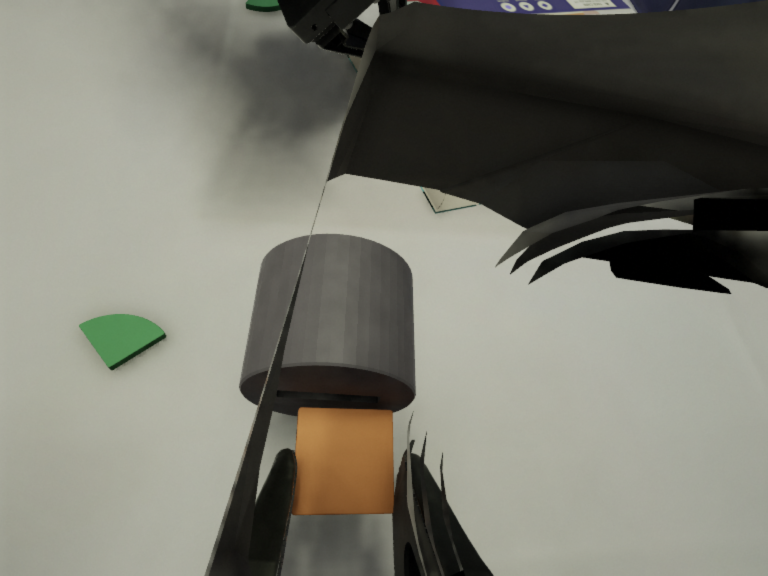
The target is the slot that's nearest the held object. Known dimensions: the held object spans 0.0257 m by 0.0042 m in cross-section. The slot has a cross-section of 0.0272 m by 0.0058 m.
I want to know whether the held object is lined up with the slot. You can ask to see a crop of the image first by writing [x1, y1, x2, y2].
[250, 366, 460, 576]
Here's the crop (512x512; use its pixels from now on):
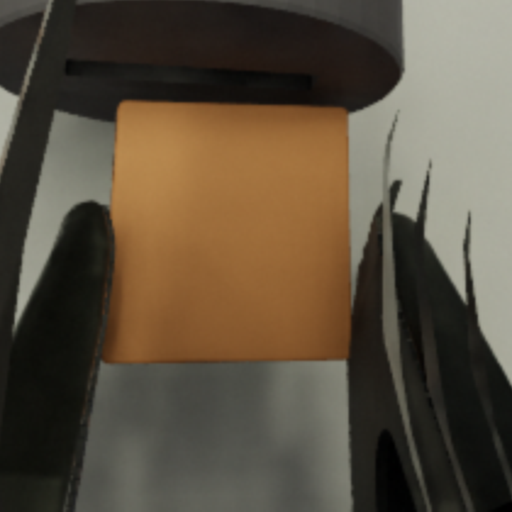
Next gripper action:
Tilt the held object's back end 6° toward the camera, pivoting on its leading end. Roll it 3° counterclockwise, as seen from its back end. Shift the held object 4.8 mm left and 5.1 mm toward the camera. Then slide it straight in.
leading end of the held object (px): (233,106)
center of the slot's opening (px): (191,75)
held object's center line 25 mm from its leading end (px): (226,354)
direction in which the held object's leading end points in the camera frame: [-0.01, -0.91, 0.42]
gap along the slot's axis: 1.8 mm
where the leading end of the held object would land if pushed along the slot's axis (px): (234,90)
